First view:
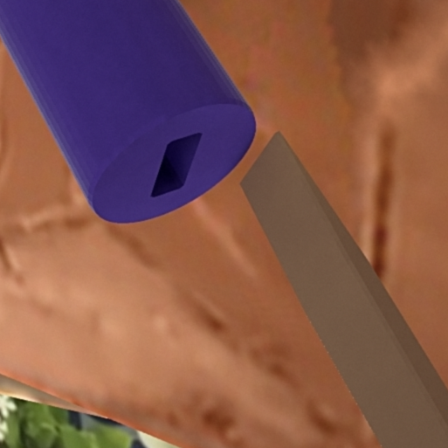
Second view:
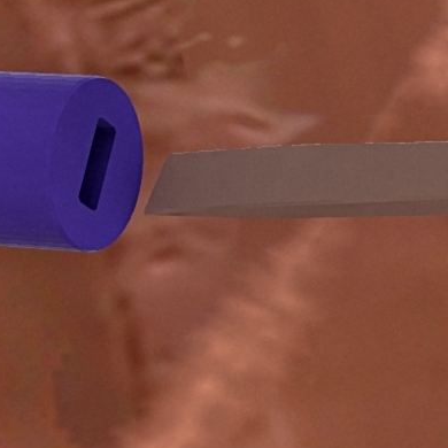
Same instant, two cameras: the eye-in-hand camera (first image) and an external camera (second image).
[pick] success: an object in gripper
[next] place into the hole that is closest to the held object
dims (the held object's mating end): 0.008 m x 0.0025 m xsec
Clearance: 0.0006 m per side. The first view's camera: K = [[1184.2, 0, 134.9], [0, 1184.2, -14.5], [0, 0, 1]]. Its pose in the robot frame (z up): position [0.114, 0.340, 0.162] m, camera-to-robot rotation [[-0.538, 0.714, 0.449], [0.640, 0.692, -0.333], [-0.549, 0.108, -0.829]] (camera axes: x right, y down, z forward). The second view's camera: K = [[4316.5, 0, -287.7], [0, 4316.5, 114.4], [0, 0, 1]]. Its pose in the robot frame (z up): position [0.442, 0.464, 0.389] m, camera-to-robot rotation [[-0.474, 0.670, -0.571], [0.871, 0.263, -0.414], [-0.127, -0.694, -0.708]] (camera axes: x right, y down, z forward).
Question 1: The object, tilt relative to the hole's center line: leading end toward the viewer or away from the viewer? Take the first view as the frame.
away

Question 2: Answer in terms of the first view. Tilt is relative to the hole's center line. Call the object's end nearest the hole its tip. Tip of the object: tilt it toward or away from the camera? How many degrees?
Toward, 4°

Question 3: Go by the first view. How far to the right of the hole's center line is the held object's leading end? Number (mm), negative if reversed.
7.2

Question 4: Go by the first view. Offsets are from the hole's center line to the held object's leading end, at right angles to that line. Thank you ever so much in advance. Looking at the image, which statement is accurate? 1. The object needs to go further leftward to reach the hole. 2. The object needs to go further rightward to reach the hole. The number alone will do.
1

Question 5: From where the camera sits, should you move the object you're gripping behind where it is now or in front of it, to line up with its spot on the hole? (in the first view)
In front

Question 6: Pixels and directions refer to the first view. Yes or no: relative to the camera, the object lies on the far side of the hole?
Yes

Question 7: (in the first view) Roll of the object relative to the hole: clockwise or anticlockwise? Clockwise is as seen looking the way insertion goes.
clockwise

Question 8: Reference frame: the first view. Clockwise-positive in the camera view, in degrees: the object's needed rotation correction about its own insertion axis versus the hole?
-17°

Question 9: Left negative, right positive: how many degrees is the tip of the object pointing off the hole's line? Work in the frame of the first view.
2°

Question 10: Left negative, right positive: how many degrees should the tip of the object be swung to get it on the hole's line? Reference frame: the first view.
-2°
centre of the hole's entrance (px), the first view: x=175, y=165
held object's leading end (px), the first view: x=259, y=158
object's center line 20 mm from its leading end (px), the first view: x=365, y=336
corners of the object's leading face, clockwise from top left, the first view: x=275, y=130, x=282, y=130, x=244, y=185, x=237, y=185
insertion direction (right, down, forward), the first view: [-0.45, -0.69, 0.57]
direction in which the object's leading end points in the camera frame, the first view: [-0.39, -0.67, 0.63]
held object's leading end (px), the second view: x=157, y=184
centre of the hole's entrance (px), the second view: x=97, y=164
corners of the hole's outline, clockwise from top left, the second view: x=99, y=115, x=117, y=129, x=95, y=213, x=77, y=199
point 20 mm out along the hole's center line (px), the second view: x=267, y=174
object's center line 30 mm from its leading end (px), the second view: x=409, y=178
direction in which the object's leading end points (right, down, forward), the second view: [-0.76, 0.03, 0.65]
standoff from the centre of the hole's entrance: 2.6 mm
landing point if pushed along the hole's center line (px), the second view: x=135, y=182
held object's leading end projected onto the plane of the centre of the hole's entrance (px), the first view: x=246, y=137

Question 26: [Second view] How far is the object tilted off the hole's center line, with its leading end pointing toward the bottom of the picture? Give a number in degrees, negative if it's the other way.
4

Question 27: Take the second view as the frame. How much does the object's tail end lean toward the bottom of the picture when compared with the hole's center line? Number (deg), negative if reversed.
-4

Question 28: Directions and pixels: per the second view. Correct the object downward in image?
No
